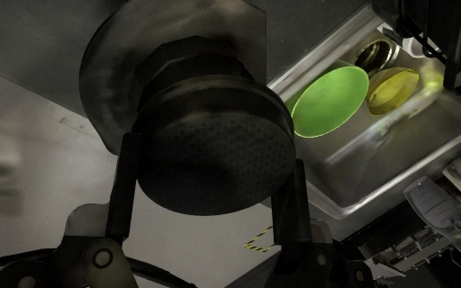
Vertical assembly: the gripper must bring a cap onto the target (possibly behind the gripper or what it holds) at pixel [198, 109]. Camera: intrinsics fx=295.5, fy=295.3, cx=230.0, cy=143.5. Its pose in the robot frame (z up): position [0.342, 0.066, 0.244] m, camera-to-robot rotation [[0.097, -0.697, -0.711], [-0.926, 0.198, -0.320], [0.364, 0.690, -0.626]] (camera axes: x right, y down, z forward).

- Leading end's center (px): (213, 143)
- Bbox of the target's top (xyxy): [132, 51, 255, 153]
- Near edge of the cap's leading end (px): (184, 78)
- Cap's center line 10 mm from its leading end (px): (216, 159)
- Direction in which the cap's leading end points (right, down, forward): [-0.16, -0.70, 0.70]
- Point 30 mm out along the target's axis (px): (218, 151)
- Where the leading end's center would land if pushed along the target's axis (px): (200, 114)
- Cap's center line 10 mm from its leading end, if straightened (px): (221, 159)
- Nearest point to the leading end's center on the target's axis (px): (212, 138)
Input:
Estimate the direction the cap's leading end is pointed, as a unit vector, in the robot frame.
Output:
[-0.02, -0.22, -0.98]
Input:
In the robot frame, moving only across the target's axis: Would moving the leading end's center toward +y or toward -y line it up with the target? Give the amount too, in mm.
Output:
1 mm +y
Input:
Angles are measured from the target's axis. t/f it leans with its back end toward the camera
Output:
true
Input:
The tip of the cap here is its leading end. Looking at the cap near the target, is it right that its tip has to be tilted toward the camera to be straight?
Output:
Yes
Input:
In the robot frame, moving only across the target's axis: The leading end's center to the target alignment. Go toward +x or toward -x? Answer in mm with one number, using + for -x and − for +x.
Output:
-4
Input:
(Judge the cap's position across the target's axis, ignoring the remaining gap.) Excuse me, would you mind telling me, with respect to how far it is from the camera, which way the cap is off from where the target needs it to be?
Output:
Too far from the camera
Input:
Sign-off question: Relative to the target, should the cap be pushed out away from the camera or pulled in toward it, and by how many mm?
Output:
In toward the camera, 4 mm
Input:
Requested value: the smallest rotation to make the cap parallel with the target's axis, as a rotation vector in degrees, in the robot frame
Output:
[12, -1, 0]
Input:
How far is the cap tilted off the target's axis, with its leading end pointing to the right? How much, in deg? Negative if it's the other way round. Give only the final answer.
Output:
11
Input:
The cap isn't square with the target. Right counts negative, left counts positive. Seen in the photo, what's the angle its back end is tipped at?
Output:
11°
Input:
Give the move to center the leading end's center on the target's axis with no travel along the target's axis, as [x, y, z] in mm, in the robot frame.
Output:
[3.7, 1.0, 0.0]
